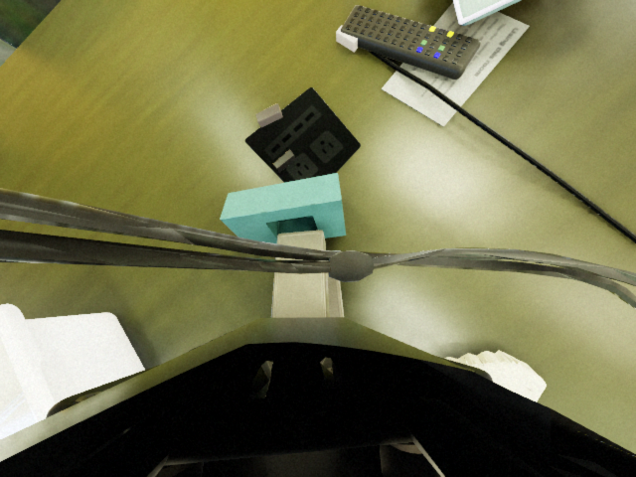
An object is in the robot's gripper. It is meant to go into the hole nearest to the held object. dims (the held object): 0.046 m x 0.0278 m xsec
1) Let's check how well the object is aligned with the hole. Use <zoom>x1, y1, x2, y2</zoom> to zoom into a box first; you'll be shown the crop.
<zoom>220, 200, 390, 370</zoom>
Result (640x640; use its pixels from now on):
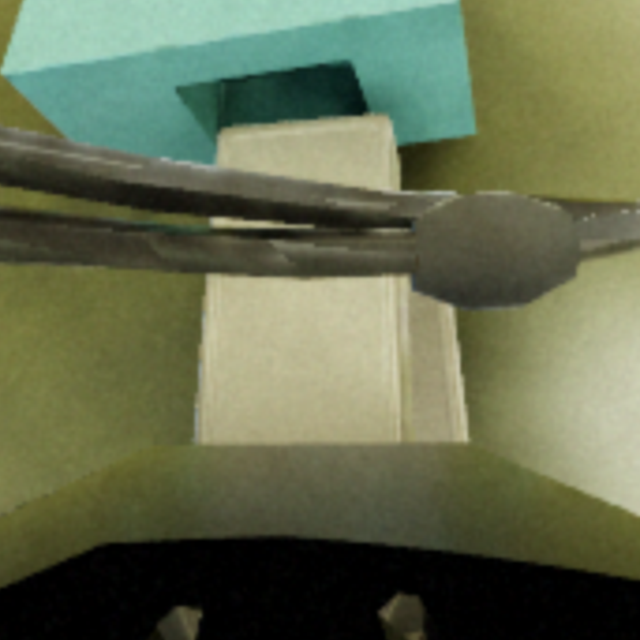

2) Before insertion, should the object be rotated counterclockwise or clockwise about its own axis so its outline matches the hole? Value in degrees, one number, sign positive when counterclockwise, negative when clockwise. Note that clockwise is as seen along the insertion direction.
4

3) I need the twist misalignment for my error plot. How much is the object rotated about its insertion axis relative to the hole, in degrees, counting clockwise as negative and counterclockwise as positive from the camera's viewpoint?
-4°

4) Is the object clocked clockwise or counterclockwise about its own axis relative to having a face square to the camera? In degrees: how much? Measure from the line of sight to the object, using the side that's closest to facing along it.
counterclockwise, 11 degrees

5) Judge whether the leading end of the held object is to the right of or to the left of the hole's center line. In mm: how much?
right, 10 mm

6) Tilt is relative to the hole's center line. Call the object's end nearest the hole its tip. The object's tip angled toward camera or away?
toward

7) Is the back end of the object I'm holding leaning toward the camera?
No.

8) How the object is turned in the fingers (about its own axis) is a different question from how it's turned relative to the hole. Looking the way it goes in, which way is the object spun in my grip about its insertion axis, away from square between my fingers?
Counterclockwise

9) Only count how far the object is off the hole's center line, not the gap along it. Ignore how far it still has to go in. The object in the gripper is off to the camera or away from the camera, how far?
Away from the camera, 7 mm.

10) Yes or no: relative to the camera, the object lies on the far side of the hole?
Yes
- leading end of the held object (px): (312, 142)
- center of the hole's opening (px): (277, 106)
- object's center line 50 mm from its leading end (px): (311, 322)
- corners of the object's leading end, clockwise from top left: (218, 125), (389, 110), (398, 157), (247, 169)
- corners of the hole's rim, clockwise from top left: (172, 86), (351, 59), (373, 124), (215, 147)
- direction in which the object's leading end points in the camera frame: [-0.03, -0.89, 0.45]
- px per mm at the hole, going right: 3.7
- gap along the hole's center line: 7 mm
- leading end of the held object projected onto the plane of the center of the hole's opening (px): (313, 122)
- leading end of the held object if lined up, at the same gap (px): (276, 127)
